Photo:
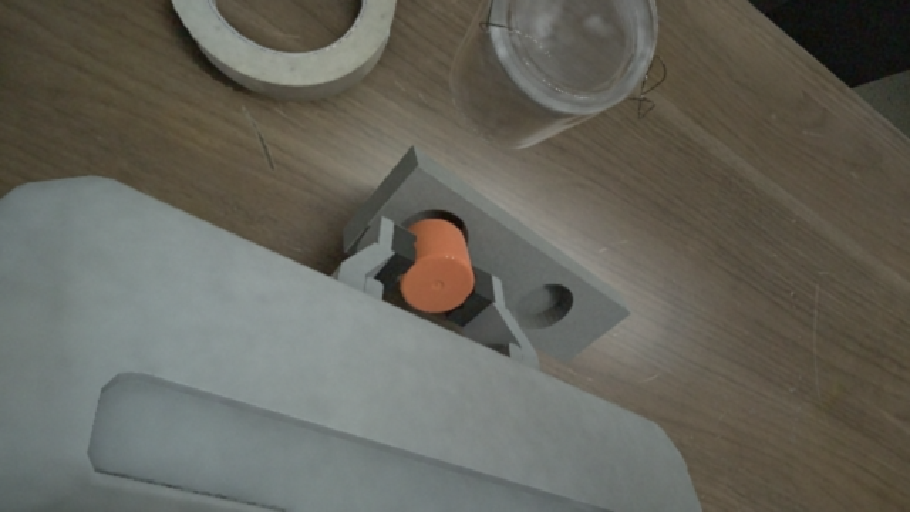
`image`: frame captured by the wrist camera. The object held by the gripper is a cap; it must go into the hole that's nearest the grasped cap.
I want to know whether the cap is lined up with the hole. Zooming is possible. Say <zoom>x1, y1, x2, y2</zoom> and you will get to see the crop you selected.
<zoom>340, 180, 500, 340</zoom>
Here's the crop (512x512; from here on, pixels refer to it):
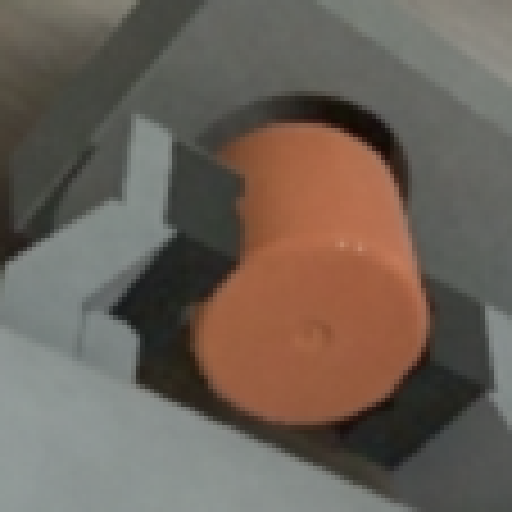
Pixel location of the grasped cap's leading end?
(294, 216)
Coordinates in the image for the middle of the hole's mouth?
(291, 197)
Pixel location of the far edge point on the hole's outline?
(313, 286)
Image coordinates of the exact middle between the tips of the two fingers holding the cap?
(293, 245)
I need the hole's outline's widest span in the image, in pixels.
244
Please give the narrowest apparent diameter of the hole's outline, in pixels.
193
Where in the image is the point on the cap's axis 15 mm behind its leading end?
(304, 288)
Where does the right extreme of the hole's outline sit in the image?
(408, 167)
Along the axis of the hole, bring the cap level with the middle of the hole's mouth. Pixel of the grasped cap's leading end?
(289, 196)
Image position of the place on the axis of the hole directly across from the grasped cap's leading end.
(296, 217)
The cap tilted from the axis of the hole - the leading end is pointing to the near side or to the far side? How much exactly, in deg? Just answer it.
5 deg to the far side
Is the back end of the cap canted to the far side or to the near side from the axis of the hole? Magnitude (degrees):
5 deg to the near side
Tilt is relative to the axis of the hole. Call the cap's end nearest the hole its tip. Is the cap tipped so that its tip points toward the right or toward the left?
Its tip points toward the right.
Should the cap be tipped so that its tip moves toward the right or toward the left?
Its tip should move toward the left.
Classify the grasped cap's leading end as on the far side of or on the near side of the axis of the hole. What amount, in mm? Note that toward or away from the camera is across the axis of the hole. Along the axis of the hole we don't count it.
0.2 mm to the near side
